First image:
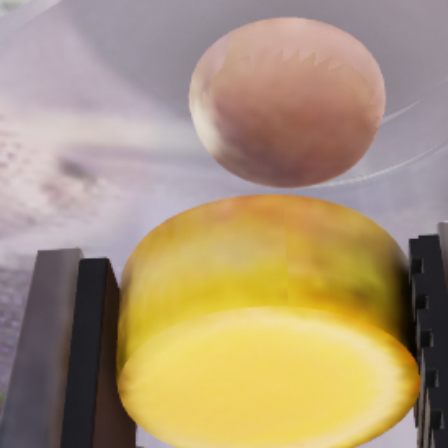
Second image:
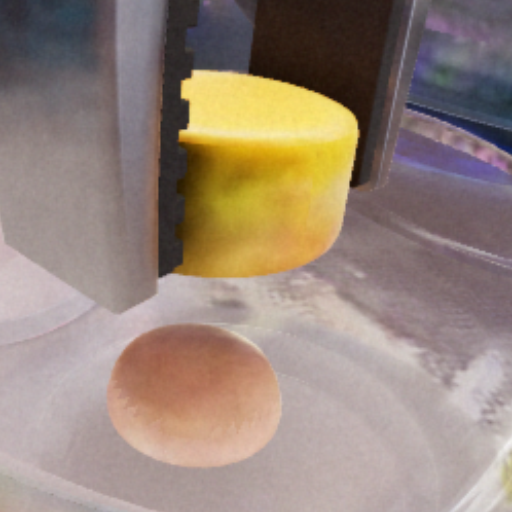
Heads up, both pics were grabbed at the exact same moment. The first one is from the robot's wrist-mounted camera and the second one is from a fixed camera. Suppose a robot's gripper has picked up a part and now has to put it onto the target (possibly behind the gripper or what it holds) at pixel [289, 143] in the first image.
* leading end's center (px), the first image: [265, 283]
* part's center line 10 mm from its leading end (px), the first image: [265, 359]
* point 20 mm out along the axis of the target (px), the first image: [292, 277]
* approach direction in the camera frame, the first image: [0.03, -0.76, 0.65]
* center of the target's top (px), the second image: [194, 356]
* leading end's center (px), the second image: [210, 212]
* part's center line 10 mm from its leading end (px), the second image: [220, 133]
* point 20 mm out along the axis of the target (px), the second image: [205, 218]
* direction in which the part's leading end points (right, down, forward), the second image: [-0.22, 0.78, 0.59]
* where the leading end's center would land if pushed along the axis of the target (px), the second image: [200, 340]
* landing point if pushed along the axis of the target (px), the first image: [265, 156]

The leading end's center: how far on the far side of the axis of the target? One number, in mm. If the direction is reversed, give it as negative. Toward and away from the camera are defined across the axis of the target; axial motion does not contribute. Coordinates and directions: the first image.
2.1

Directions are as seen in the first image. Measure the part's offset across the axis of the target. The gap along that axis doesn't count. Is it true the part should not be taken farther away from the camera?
Yes

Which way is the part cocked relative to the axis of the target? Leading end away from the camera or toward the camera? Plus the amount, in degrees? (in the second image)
0°

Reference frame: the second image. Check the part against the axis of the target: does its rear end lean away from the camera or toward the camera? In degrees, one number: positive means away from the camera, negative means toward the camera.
0
